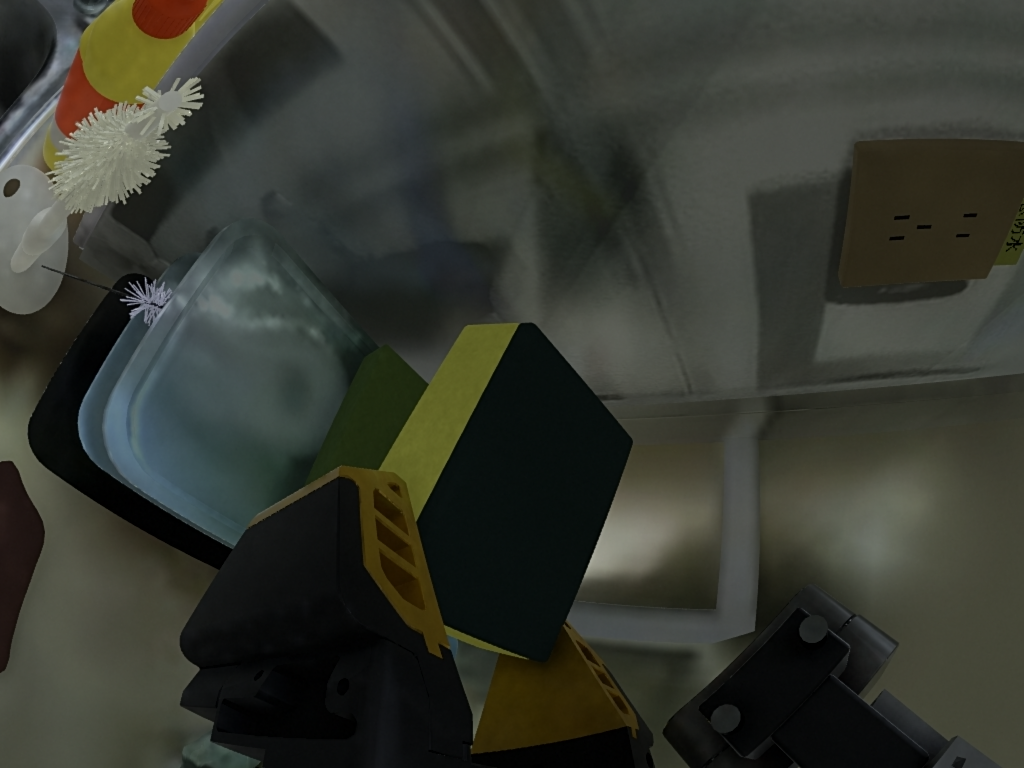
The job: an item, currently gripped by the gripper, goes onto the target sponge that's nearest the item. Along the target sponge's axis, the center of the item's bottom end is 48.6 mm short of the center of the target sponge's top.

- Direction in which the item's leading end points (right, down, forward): [-0.74, 0.13, 0.66]
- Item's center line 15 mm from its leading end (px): [511, 493]

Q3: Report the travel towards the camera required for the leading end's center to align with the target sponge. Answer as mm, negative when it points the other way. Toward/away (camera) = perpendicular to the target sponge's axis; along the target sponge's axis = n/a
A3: -11.0

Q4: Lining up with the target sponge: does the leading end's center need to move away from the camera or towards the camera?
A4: Away
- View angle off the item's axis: 44 degrees
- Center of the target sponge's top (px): [400, 485]
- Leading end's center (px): [480, 491]

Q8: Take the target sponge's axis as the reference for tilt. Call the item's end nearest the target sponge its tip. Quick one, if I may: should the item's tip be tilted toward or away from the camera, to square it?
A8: Toward

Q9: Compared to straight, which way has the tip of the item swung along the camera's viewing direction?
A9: Away from the camera
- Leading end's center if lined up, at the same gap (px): [496, 491]
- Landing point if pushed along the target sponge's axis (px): [382, 484]
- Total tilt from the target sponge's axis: 14 degrees
